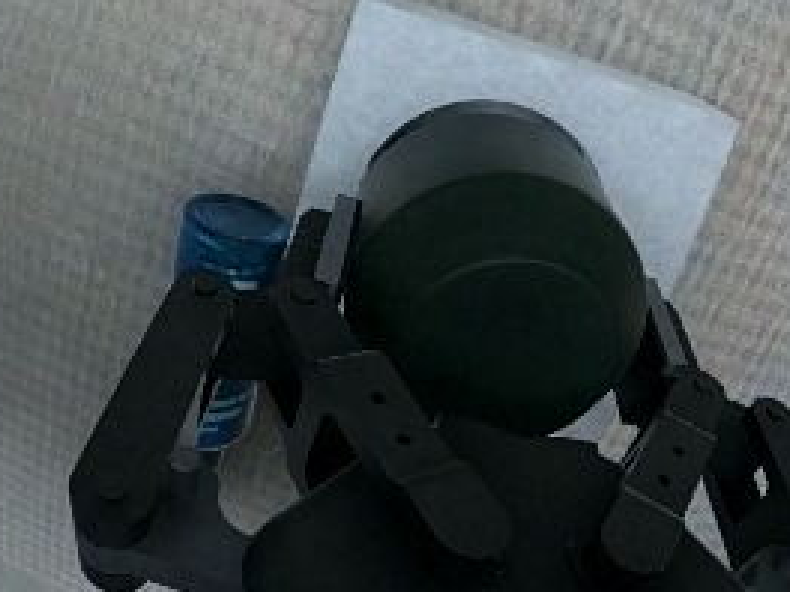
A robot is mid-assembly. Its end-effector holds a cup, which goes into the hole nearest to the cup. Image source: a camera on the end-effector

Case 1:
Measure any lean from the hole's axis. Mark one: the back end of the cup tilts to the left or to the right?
right
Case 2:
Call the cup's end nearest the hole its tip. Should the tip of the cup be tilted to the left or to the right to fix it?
The tip should be tilted to the right.
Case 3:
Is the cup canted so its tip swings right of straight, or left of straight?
Left
